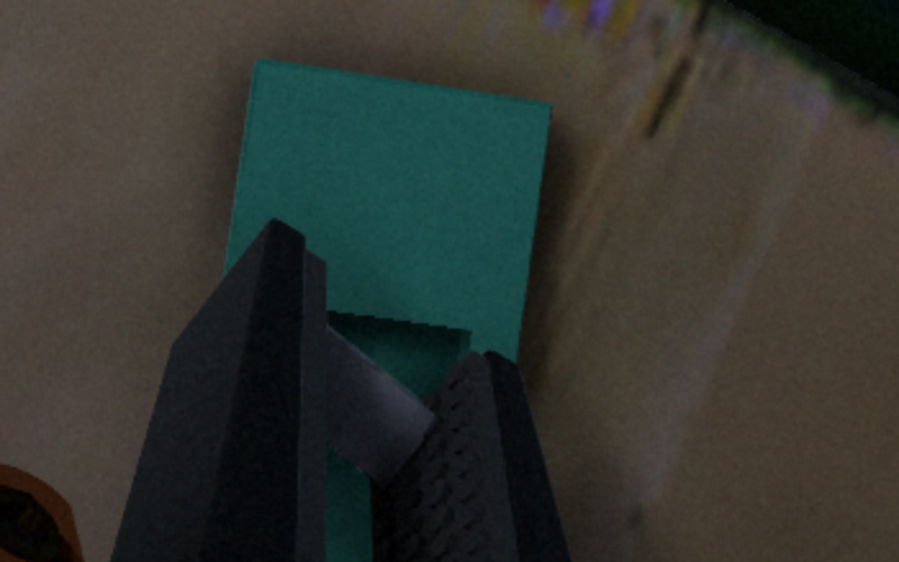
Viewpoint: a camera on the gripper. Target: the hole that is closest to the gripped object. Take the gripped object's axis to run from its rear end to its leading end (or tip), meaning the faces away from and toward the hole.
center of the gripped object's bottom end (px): [322, 375]
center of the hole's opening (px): [387, 361]
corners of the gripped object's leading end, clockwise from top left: [285, 290], [412, 392], [358, 458], [230, 358]
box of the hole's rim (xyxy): [302, 308, 472, 413]
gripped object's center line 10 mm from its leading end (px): [343, 398]
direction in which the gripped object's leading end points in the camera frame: [-0.24, -0.15, 0.96]

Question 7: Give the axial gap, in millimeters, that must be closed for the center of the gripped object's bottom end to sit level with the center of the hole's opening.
Hard to tell when looking along the axis: roughly 9 to 31 mm. A look from the side would settle it.
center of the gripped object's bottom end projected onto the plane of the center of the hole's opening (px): [308, 361]

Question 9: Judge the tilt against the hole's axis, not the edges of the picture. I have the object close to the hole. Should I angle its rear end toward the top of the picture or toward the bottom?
Top

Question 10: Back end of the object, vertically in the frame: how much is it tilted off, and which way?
10°, down

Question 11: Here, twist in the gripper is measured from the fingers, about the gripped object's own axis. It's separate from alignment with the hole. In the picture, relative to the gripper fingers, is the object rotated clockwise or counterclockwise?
It's rotated clockwise.

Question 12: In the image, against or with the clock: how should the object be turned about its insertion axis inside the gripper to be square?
against the clock

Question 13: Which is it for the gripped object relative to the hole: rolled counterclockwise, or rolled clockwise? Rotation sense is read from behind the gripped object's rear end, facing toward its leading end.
clockwise

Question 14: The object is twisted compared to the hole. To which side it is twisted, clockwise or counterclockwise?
Clockwise

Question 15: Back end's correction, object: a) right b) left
b

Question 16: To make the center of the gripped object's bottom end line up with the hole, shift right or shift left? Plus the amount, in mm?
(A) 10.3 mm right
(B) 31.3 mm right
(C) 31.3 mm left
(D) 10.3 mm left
A
